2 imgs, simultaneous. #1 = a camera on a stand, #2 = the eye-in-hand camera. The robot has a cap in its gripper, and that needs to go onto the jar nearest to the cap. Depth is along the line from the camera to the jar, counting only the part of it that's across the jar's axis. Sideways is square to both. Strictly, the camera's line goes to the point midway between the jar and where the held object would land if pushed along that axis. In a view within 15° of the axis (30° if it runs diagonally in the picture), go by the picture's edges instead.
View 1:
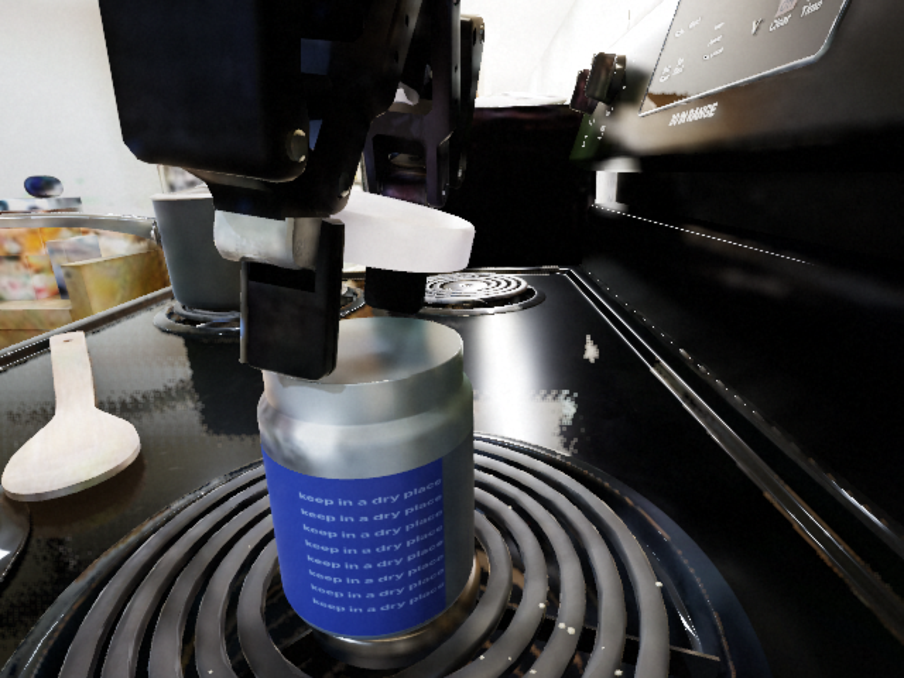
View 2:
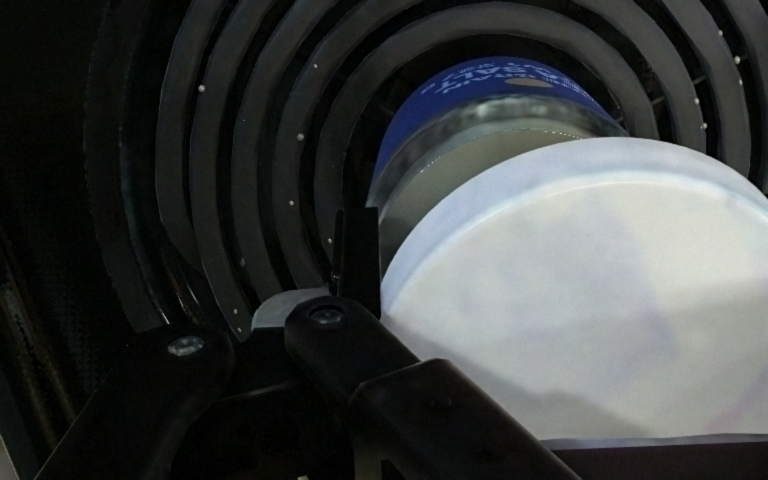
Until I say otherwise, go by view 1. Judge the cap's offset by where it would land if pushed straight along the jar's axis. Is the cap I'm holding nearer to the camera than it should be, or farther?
It's farther than it should be.
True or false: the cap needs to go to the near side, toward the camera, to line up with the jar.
True
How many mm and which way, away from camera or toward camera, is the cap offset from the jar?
6.7 mm away from the camera.
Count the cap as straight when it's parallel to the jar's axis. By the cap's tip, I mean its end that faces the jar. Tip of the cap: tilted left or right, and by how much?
Left by 14°
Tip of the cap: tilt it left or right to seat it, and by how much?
Right by 14°
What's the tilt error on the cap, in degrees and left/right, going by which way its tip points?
14° left
